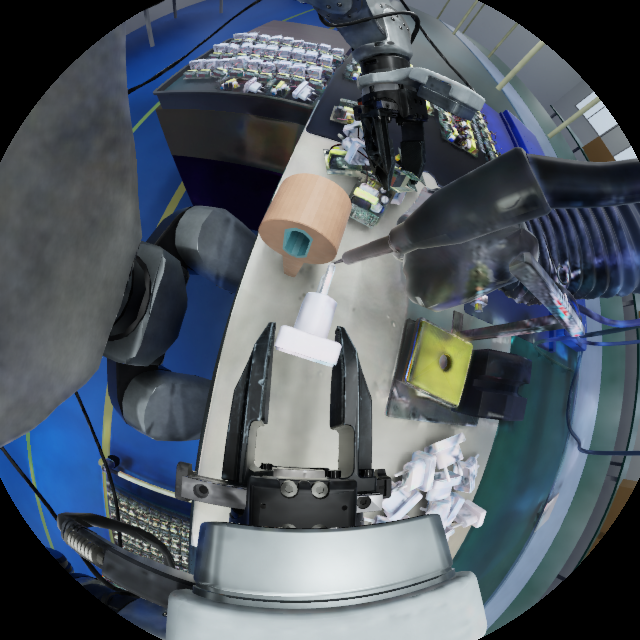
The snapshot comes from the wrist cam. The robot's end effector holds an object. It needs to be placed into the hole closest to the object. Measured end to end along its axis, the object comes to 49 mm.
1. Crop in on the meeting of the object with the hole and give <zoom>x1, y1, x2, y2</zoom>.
<zoom>200, 90, 450, 340</zoom>
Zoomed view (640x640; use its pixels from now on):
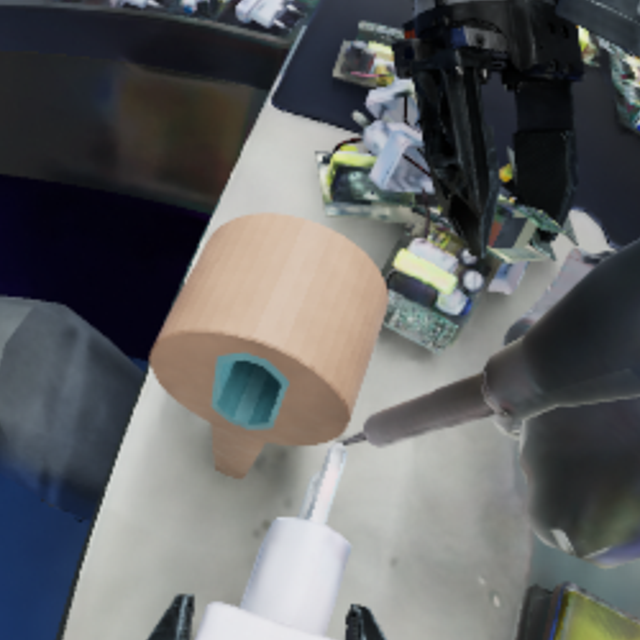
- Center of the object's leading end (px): [329, 460]
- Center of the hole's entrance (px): [246, 395]
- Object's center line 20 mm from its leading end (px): [301, 548]
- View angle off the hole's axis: 64 degrees
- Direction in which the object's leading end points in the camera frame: [0.30, -0.94, 0.17]
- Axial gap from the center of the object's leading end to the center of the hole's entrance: 24.2 mm
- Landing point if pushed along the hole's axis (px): [360, 367]
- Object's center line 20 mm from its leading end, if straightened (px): [301, 547]

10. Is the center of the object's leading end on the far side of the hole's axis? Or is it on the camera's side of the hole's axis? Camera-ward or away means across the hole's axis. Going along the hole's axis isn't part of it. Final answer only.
Camera's side

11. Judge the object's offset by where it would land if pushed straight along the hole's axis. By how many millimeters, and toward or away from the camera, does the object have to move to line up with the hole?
33.1 mm away from the camera.

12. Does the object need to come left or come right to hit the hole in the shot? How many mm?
Left, 23.7 mm

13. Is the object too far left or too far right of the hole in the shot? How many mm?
Right, 23.7 mm

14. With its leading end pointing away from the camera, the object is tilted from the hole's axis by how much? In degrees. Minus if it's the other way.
-2
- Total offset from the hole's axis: 40.7 mm
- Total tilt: 2 degrees
